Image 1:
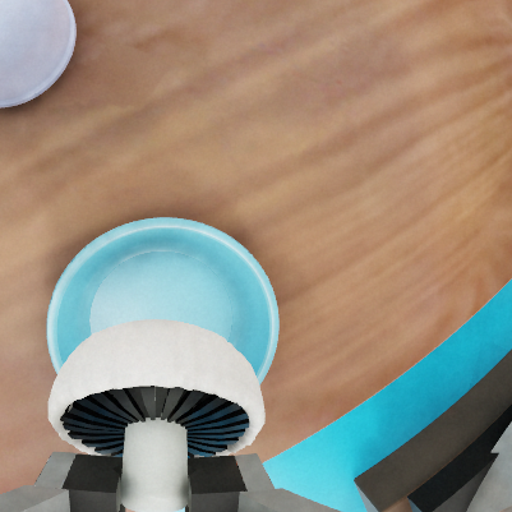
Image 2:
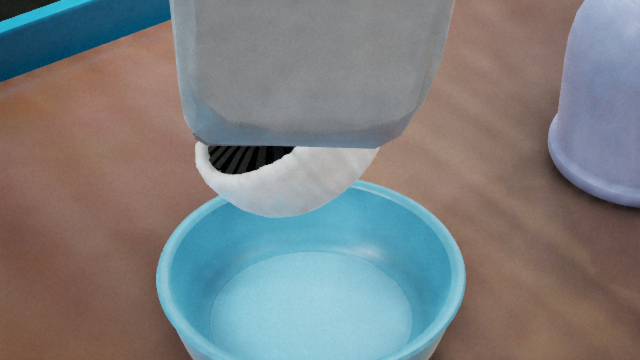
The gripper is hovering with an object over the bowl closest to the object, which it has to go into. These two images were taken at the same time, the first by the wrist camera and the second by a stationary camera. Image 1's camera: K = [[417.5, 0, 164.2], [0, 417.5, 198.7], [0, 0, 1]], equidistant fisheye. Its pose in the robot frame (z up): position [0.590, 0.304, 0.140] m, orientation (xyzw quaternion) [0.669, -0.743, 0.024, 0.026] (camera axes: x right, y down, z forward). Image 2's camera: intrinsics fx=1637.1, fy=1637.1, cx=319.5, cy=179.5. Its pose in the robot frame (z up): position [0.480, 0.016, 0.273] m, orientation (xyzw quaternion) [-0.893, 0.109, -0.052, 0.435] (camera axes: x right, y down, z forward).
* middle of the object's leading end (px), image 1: (157,362)
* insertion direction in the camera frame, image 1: [-0.07, 0.00, 1.00]

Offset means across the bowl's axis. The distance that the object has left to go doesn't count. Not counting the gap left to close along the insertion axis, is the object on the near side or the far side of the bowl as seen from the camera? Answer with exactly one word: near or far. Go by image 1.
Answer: near
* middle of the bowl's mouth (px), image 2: (310,268)
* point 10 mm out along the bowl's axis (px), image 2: (310,236)
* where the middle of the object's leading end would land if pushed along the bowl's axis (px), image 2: (323,256)
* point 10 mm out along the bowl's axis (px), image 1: (167,348)

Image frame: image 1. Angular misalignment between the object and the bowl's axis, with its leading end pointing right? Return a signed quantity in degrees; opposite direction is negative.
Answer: +9

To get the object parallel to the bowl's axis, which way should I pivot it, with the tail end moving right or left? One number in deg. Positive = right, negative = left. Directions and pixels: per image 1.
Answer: +9
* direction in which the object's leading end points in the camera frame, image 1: [0.01, -0.55, 0.83]

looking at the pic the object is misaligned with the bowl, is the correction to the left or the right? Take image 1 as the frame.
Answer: to the right
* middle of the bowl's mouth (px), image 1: (165,337)

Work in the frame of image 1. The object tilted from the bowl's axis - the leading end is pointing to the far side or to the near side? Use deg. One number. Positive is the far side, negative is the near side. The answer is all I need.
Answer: -33

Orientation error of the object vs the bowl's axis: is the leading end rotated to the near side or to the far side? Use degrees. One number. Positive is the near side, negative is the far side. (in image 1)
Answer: +33
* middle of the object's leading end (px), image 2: (323,160)
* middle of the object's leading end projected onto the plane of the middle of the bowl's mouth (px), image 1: (152,326)

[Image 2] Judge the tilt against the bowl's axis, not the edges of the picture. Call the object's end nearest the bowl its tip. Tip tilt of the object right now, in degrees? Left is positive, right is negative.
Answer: -34°

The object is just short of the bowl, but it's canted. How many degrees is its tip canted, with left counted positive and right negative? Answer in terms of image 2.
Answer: -34°
